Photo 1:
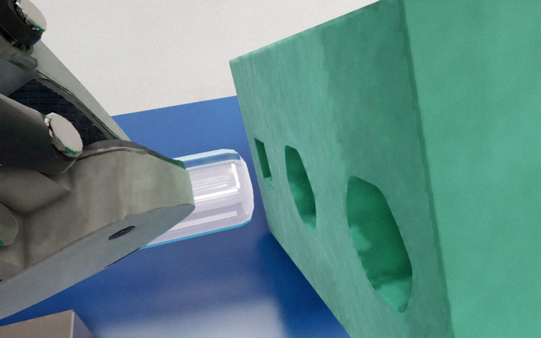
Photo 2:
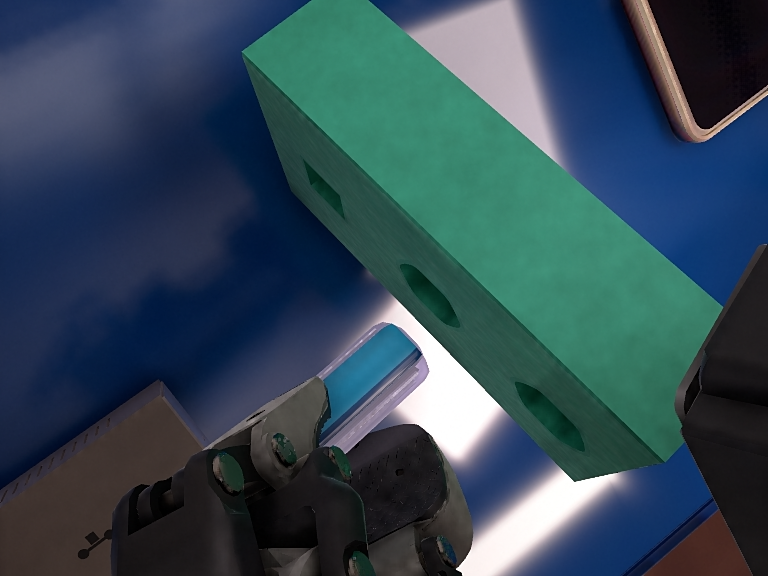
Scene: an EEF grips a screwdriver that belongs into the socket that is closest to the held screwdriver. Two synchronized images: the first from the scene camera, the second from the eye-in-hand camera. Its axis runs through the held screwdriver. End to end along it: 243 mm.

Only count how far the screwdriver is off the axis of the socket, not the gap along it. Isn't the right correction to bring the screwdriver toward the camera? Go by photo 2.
No

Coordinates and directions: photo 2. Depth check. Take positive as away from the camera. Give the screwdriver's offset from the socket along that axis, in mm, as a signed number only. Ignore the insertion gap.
-9.8

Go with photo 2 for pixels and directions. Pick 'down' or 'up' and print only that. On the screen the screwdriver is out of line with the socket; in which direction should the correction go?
up

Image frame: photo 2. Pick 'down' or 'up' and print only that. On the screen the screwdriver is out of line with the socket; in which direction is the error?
down

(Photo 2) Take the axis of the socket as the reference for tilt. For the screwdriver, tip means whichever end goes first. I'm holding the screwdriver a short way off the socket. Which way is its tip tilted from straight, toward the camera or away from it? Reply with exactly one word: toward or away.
away

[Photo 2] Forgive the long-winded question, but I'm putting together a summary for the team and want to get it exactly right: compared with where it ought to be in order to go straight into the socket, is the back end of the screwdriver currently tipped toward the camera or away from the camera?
Toward

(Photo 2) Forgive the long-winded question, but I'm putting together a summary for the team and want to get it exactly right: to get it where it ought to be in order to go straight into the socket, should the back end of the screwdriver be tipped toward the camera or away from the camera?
Away
